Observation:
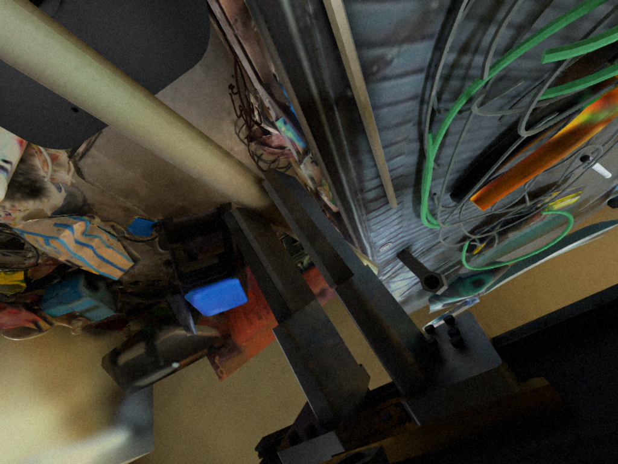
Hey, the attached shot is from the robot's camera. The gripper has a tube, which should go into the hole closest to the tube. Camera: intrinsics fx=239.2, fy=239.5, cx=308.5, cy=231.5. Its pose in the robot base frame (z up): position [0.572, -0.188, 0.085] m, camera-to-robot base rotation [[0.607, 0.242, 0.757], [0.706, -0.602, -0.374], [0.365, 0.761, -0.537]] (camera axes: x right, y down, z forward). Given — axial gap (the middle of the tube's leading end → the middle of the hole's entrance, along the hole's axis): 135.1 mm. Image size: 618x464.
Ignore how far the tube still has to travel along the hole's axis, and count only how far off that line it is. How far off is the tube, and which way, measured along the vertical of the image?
3.0 mm toward the bottom
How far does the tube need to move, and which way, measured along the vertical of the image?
3.0 mm toward the top
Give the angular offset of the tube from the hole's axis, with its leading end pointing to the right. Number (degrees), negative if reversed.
+3
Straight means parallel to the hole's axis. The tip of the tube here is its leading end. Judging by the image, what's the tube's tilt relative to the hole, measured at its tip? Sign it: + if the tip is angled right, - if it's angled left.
3°
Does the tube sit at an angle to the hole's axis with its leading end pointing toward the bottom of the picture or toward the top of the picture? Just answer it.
down
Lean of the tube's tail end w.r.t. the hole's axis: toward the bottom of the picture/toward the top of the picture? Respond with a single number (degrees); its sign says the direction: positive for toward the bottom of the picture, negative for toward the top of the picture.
-12
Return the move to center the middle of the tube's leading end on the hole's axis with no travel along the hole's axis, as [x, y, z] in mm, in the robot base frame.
[0.0, 13.8, 3.8]
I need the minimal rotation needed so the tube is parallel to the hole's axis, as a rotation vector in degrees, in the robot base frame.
[0, 12, 3]
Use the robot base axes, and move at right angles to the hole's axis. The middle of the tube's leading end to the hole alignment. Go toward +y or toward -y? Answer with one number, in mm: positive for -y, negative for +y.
-13.8
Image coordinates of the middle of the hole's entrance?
[431, 281]
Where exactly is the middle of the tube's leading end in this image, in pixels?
[368, 271]
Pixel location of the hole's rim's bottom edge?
[432, 289]
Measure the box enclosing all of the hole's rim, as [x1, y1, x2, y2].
[423, 274, 439, 289]
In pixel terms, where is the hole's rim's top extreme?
[430, 274]
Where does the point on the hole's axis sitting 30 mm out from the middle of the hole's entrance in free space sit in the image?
[424, 279]
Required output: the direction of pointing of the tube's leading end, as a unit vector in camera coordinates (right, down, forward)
[0.63, 0.43, 0.65]
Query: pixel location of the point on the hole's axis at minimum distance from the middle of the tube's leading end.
[387, 265]
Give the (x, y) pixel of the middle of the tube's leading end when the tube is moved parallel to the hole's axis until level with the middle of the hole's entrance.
[418, 285]
